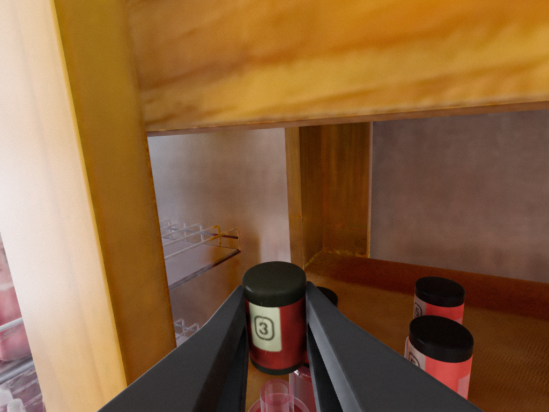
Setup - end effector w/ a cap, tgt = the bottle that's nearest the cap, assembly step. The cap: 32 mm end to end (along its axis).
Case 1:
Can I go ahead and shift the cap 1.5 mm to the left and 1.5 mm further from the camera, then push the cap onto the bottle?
No. Swing the cap's top 3° further from the camera, pivoting on its bottom. Then make that move, and slide it straight on.
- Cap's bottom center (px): (278, 351)
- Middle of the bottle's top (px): (276, 391)
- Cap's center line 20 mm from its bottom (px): (275, 304)
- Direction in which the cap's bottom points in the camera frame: [0.05, 0.96, 0.27]
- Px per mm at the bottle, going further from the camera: 2.1
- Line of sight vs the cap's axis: 48°
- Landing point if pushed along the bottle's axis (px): (280, 394)
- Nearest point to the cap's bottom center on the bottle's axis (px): (274, 349)
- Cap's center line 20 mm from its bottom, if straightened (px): (275, 302)
